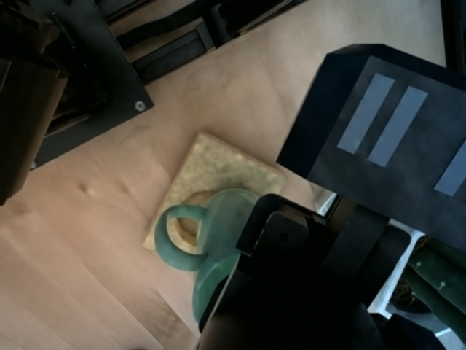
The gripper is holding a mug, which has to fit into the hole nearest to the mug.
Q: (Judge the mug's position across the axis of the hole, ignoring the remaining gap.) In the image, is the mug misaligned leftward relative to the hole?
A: No
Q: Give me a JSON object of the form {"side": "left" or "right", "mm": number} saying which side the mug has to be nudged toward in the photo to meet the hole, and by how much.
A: {"side": "left", "mm": 25}
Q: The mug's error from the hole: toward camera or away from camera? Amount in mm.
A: Toward camera, 3 mm.
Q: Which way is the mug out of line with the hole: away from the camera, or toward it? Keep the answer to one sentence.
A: It is out of line toward the camera.
